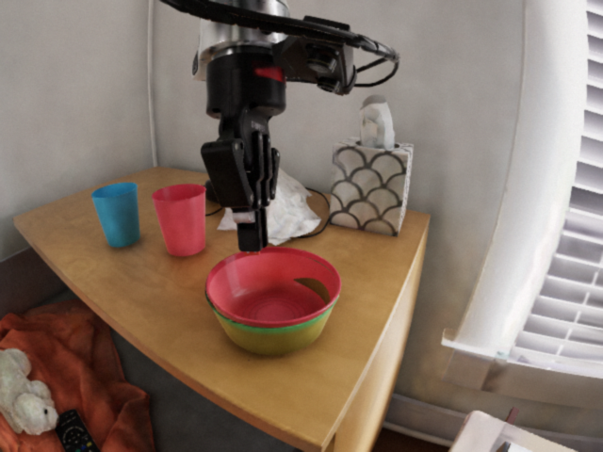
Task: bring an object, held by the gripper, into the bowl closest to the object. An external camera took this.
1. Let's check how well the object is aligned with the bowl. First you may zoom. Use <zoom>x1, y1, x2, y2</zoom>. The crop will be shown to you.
<zoom>90, 130, 390, 430</zoom>
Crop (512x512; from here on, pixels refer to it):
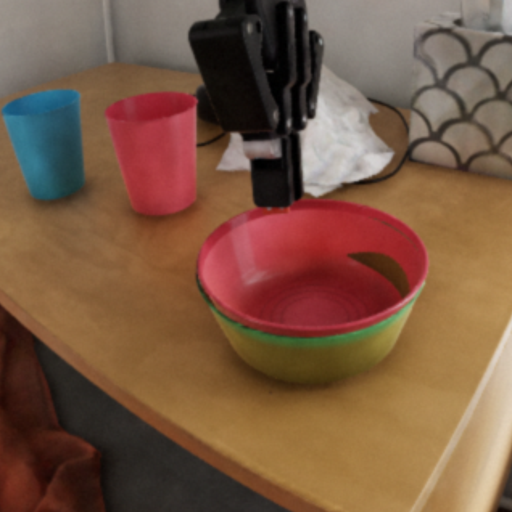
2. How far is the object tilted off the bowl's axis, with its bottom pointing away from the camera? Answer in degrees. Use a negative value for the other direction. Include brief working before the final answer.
If it were straight, the object would be seen about 61° from end-on
It's seen about 76° from end-on
Its rear end leans 76 - 61 = 15° away from the camera, so its bottom points toward the camera
Answer: -15
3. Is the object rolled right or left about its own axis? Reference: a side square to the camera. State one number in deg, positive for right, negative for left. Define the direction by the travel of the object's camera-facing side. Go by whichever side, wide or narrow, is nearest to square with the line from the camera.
0
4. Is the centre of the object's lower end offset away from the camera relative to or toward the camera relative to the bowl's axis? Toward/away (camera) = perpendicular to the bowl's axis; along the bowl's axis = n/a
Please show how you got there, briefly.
Bottom at [275, 211], bowl at [312, 253]
Gap along the axis ≈ 11.1 mm
Pushed straight in, it lands at [277, 228]
Its miss has a component of 26.6 px away from the camera
Scale that way ≈ 0.98 px/mm
Offset = 26.6 / 0.98 = 27.1 mm
Answer: away
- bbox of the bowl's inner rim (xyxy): [201, 201, 424, 326]
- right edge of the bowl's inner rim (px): [421, 246]
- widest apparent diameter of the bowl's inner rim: 223 px
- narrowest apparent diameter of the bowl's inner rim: 124 px
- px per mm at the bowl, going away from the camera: 1.1
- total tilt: 16°
